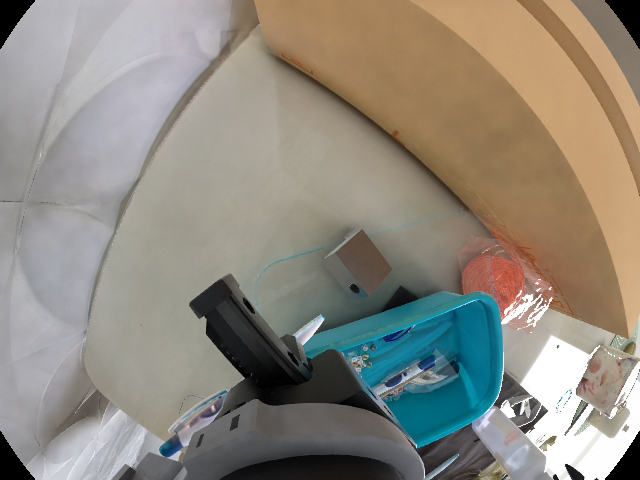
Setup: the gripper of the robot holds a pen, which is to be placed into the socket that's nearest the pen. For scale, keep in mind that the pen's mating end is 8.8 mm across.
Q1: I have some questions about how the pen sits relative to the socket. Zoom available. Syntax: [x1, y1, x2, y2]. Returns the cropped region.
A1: [280, 250, 390, 360]
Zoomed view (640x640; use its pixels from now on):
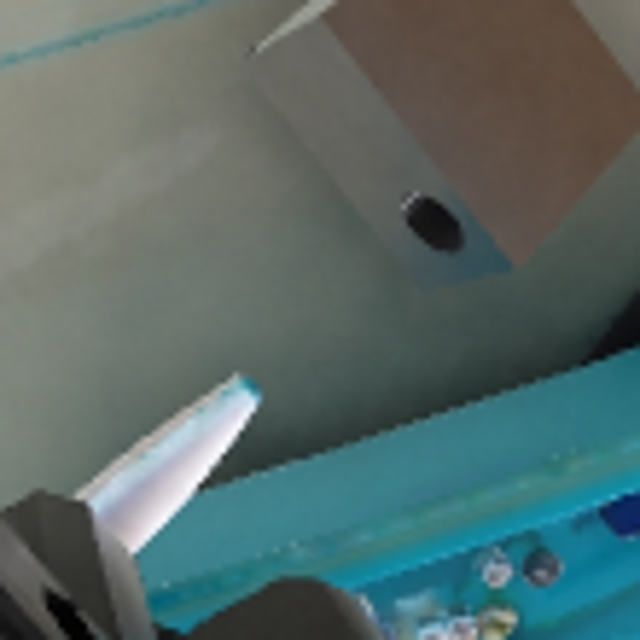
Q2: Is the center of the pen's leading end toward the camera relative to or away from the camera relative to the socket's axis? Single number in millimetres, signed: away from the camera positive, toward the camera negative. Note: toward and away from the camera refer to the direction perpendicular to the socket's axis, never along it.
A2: -3
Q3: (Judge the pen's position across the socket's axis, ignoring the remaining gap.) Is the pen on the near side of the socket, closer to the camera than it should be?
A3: Yes
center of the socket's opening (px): [432, 222]
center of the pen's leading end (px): [251, 384]
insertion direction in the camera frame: [0.67, -0.53, 0.52]
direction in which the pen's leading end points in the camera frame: [0.68, -0.54, 0.50]
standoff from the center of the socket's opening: 34 mm
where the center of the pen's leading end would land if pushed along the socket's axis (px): [432, 204]
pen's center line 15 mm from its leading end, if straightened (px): [160, 472]
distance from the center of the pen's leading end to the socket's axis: 4 mm
